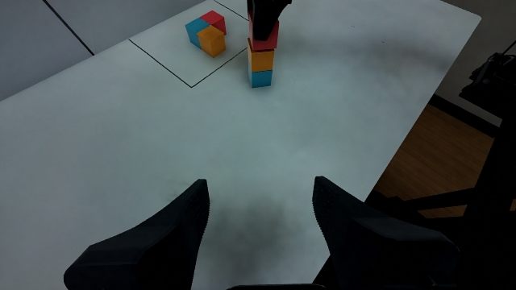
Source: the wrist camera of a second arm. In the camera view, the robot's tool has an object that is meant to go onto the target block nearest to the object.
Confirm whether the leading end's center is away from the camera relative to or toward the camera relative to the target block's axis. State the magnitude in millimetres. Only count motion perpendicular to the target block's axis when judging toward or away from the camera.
Unclear from this view: somewhere between 7 mm toward and 4 mm away. I'd look again from closer, or from another side.
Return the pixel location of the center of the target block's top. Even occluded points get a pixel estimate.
(260, 44)
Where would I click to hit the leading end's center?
(262, 42)
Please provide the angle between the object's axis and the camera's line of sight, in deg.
59.1°
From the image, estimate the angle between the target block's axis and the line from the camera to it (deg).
55.1°
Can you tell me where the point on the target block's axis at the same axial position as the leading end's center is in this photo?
(260, 42)
